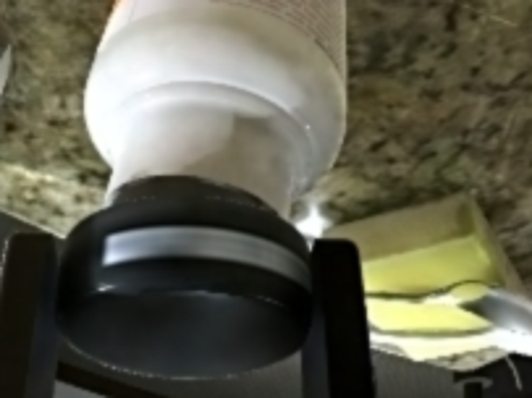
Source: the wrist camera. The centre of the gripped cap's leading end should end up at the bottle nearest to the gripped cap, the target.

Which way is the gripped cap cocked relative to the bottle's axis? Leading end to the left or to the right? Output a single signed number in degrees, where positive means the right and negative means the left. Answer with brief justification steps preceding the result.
Leading end at x=186, y=261
10 mm back along its center line: x=185, y=316
If it were straight, that would be at x=176, y=315
The difference has a component of 9.0 px to the right
At about 6.46 px/mm, that's 9.0 / 6.46 = 1.4 mm
Its tail end leans asin(1.4 / 10) = 8° that way, so its leading end points to the left
Answer: -8
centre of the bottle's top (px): x=193, y=230
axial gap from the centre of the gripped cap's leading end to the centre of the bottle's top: 6.4 mm
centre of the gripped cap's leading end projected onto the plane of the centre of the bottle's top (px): x=192, y=229
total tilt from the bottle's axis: 8 deg
